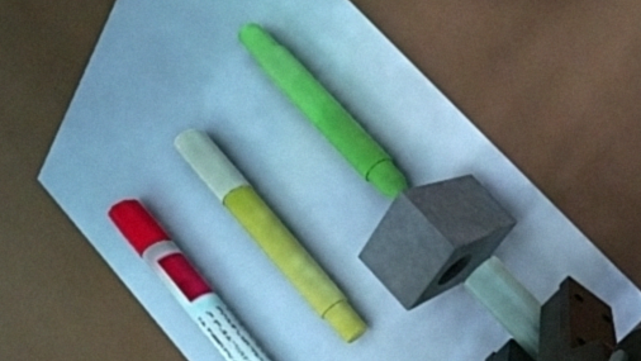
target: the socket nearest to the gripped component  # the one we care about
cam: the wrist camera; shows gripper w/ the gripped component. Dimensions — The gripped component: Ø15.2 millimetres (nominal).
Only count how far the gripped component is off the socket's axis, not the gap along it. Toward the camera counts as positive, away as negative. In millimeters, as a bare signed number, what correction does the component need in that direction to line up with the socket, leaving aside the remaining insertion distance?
-10
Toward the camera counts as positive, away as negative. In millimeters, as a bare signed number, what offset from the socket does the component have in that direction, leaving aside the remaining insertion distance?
10
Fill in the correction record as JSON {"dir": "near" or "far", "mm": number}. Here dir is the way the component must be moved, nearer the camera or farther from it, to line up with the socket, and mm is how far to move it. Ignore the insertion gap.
{"dir": "far", "mm": 10}
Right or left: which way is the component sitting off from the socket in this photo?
right
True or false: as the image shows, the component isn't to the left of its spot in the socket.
True
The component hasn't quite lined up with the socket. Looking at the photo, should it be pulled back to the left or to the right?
It should be pulled back to the left.
